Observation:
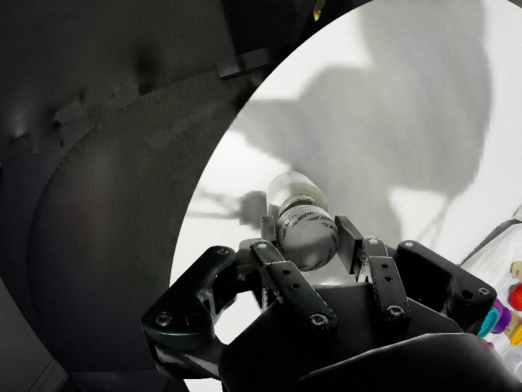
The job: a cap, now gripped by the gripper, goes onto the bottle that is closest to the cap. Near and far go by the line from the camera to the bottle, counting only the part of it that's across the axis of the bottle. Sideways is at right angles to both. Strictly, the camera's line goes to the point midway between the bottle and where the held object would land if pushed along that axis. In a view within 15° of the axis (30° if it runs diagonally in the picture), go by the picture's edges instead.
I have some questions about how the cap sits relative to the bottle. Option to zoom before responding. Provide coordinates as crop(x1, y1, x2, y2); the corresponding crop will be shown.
crop(250, 170, 350, 270)
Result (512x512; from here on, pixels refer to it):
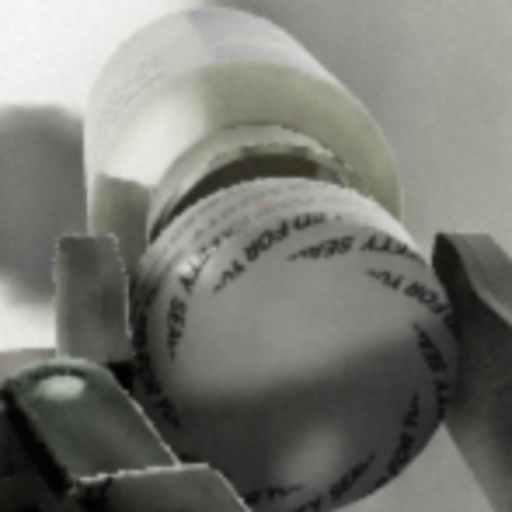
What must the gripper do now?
Swing the cap's back end 4° nearer to the camera, pivoting on its leading end. Move the cap 0.2 cm to the right and 0.4 cm nearer to the camera. Then guide it straight on.
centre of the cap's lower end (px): x=272, y=315
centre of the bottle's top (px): x=270, y=266
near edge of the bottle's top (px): x=220, y=154
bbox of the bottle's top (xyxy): [144, 143, 392, 382]
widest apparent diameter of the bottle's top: 252 px
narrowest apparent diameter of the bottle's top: 234 px
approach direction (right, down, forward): [0.00, -0.22, 0.97]
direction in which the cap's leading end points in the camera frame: [-0.02, -0.29, 0.96]
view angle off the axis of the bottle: 20°
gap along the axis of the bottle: 0.7 cm
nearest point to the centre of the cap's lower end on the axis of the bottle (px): x=277, y=282
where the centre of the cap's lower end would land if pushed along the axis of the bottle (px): x=265, y=298
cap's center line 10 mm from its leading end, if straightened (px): x=284, y=344
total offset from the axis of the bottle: 0.4 cm
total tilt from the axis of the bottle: 4°
